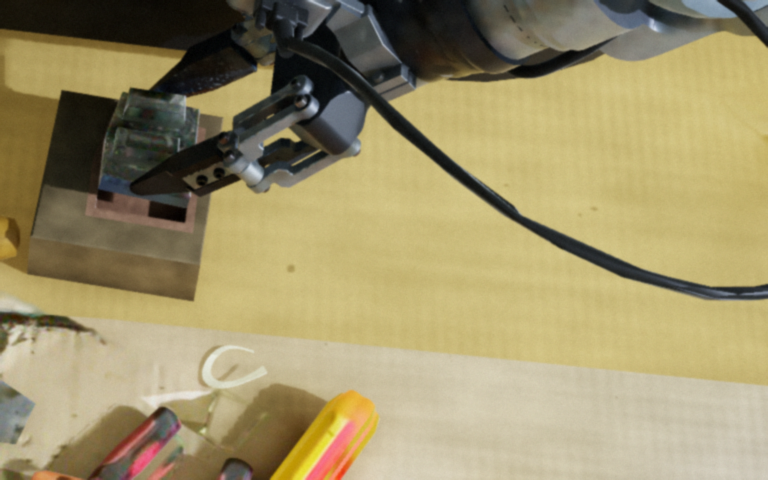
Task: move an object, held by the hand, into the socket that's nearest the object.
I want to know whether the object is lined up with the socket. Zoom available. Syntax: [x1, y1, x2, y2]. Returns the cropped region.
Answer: [10, 90, 210, 290]
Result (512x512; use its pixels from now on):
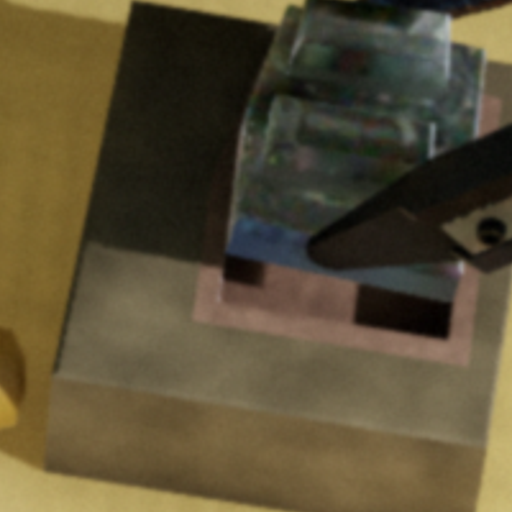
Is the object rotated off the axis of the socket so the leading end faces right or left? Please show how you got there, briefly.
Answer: Leading end at [353, 167]
10 mm back along its center line: [363, 134]
If it were straight, that would be at [357, 133]
The difference has a component of 5.3 px right
At about 5.48 px/mm, that's 5.3 / 5.48 = 1.0 mm
Its top leans asin(1.0 / 10) = 6° that way, so its leading end points left
=> left
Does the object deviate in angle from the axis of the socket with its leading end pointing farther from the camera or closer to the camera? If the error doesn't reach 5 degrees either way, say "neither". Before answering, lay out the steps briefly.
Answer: Leading end at [353, 167]
10 mm back along its center line: [363, 134]
If it were straight, that would be at [357, 133]
The difference has a component of 0.1 px closer to the camera
At about 4.26 px/mm, that's 0.1 / 4.26 = 0.0 mm
Its top leans asin(0.0 / 10) = 0° that way
=> neither
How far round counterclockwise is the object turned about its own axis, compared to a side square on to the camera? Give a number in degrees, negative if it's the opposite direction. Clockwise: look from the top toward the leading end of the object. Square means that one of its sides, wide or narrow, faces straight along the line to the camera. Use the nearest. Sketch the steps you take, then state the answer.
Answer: Across its leading end, its midline runs from [238, 142] to [466, 191]
Square to the camera, that would run from [240, 132] to [464, 201]
So it's rolled about 6° counterclockwise
=> +6
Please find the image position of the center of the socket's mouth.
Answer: [349, 206]
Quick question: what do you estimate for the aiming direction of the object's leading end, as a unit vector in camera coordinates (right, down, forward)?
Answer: [-0.26, 0.57, 0.78]
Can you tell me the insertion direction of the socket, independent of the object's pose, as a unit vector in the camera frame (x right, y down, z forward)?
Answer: [-0.16, 0.59, 0.79]
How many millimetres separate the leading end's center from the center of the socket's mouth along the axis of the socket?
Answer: 12.0 mm
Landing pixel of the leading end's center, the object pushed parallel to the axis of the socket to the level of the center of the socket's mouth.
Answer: [347, 206]
